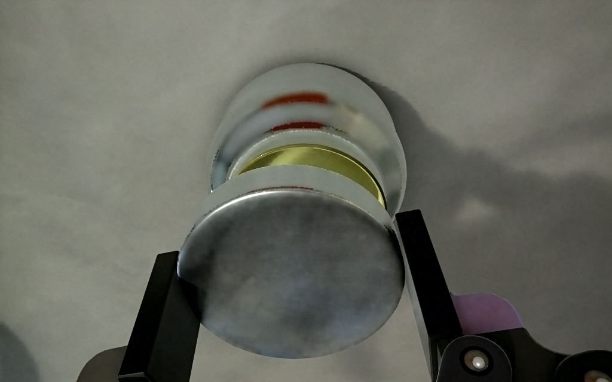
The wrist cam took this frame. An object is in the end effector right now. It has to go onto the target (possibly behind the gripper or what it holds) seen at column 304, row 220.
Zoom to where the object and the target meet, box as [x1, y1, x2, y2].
[120, 60, 420, 360]
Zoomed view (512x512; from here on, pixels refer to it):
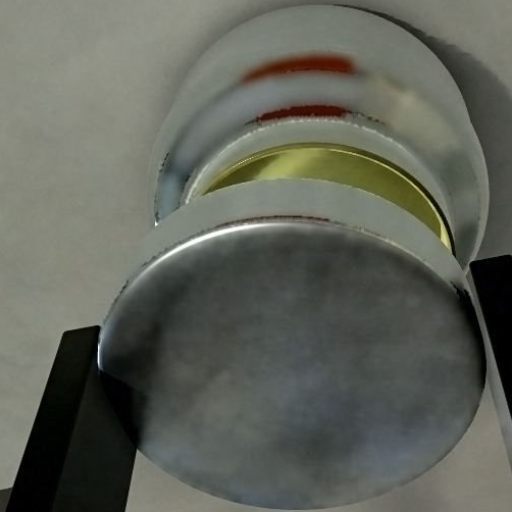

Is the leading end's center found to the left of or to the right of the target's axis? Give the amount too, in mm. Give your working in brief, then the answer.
Leading end at (294, 335), target at (314, 274)
Gap along the axis ≈ 20.9 mm
Pushed straight on, it lands at (299, 271)
Its miss has a component of 15.7 px to the left
Scale that way ≈ 4.91 px/mm
Offset = 15.7 / 4.91 = 3.2 mm
Answer: 3.2 mm left

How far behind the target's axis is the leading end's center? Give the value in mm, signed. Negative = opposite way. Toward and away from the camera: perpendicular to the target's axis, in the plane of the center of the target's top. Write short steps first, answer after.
Leading end at (294, 335), target at (314, 274)
Gap along the axis ≈ 20.9 mm
Pushed straight on, it lands at (299, 271)
Its miss has a component of 2.2 px toward the viewer
Scale that way ≈ 4.09 px/mm
Offset = 2.2 / 4.09 = 0.5 mm
Answer: -0.5

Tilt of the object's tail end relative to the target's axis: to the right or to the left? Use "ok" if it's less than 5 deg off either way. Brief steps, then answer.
Leading end at (294, 335)
10 mm back along its center line: (291, 374)
If it were straight, that would be at (291, 374)
The difference has a component of 0.3 px to the right
At about 6.02 px/mm, that's 0.3 / 6.02 = 0.0 mm
Its tail end leans asin(0.0 / 10) = 0° that way
Answer: ok

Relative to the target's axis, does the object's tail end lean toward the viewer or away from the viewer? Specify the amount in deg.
1 deg away

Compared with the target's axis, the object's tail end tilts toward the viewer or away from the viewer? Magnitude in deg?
1 deg away
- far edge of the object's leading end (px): (288, 459)
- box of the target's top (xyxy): [173, 144, 457, 381]
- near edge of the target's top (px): (322, 142)
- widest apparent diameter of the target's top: 284 px
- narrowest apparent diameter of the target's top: 237 px
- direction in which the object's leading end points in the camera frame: [0.01, -0.51, 0.86]
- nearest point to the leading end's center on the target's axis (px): (312, 339)
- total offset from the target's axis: 3.2 mm
